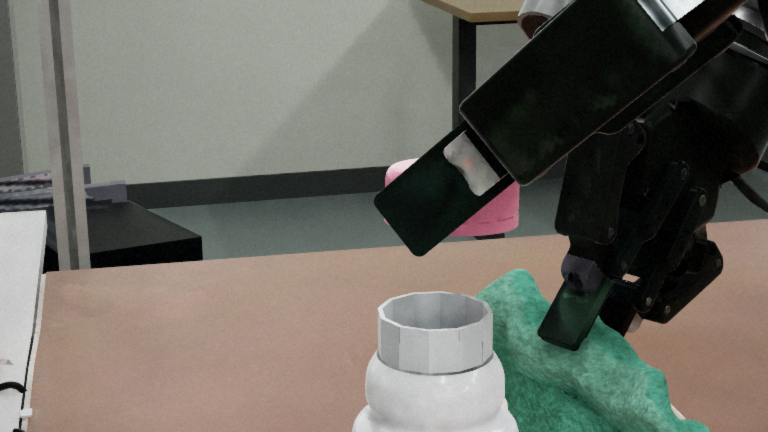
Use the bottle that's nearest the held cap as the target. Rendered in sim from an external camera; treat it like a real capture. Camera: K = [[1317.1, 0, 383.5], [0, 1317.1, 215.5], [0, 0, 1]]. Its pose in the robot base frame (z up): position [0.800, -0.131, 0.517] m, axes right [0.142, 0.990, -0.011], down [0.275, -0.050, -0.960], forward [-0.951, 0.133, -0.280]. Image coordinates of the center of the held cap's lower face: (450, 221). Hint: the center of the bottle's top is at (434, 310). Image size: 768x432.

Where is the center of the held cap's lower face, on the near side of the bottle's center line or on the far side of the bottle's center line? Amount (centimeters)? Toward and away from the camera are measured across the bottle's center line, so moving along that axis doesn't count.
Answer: far side, 0.82 cm
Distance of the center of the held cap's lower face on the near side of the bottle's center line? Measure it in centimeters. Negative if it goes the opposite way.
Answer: -0.82
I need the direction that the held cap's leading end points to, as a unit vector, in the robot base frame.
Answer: [0.06, -0.04, -1.00]
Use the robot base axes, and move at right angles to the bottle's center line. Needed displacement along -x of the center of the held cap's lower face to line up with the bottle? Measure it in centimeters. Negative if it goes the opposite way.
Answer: -0.72
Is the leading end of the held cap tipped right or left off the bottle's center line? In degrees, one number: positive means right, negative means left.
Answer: -1.8
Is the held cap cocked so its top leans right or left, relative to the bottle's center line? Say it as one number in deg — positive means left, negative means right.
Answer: -1.8
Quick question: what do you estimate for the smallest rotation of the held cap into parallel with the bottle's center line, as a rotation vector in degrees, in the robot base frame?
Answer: [3, 4, 0]
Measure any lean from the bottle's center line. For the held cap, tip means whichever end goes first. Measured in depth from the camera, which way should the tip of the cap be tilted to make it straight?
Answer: Away from the camera
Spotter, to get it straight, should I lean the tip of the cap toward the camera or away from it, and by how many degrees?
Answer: Away from the camera, 4.1°
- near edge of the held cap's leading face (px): (451, 236)
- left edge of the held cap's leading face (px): (384, 218)
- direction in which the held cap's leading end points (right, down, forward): [-0.02, 0.98, 0.21]
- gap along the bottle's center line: 2.54 cm
